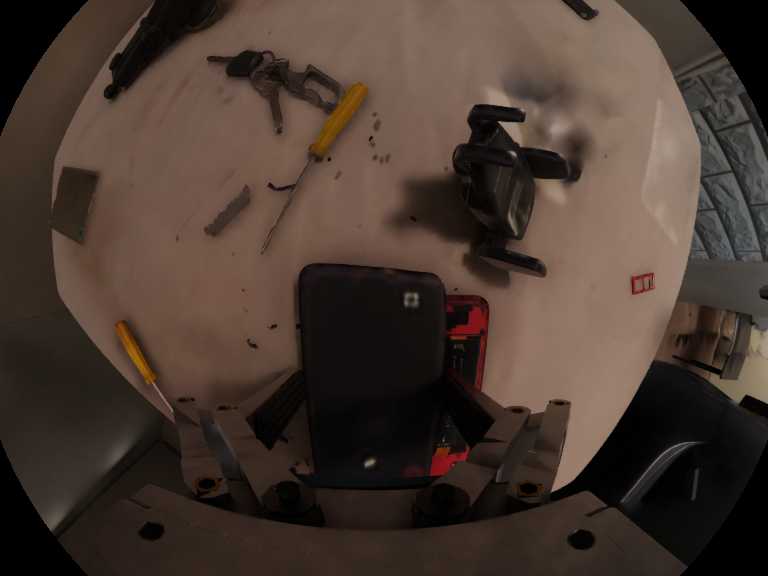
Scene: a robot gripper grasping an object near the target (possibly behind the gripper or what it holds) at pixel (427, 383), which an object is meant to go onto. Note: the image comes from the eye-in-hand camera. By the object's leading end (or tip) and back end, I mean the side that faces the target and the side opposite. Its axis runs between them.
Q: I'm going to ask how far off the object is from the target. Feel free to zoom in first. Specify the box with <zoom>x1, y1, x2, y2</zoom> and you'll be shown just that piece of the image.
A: <zoom>220, 186, 610, 576</zoom>
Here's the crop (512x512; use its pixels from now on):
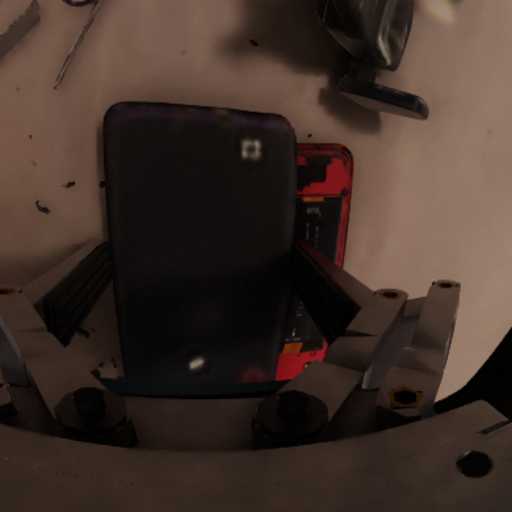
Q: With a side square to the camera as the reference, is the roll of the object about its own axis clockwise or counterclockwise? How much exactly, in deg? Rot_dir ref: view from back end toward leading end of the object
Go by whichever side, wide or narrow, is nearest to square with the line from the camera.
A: 1° counterclockwise
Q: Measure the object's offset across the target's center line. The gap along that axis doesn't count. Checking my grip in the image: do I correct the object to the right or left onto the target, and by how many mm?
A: Right, 36.4 mm
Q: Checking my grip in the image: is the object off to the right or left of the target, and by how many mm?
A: Left, 36.4 mm
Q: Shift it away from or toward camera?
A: Toward
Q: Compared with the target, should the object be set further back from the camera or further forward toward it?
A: Further forward
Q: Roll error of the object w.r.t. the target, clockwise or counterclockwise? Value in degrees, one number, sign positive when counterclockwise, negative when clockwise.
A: -1
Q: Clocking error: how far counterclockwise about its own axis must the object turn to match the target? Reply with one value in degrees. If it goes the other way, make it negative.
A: 1
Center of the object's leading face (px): x=199, y=287
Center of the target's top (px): x=271, y=259
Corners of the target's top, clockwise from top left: x=194, y=149, x=351, y=149, x=329, y=340, x=196, y=348
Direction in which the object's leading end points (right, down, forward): [-0.02, -0.10, 0.99]
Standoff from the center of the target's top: 10.5 mm
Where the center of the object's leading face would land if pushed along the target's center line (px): x=199, y=277
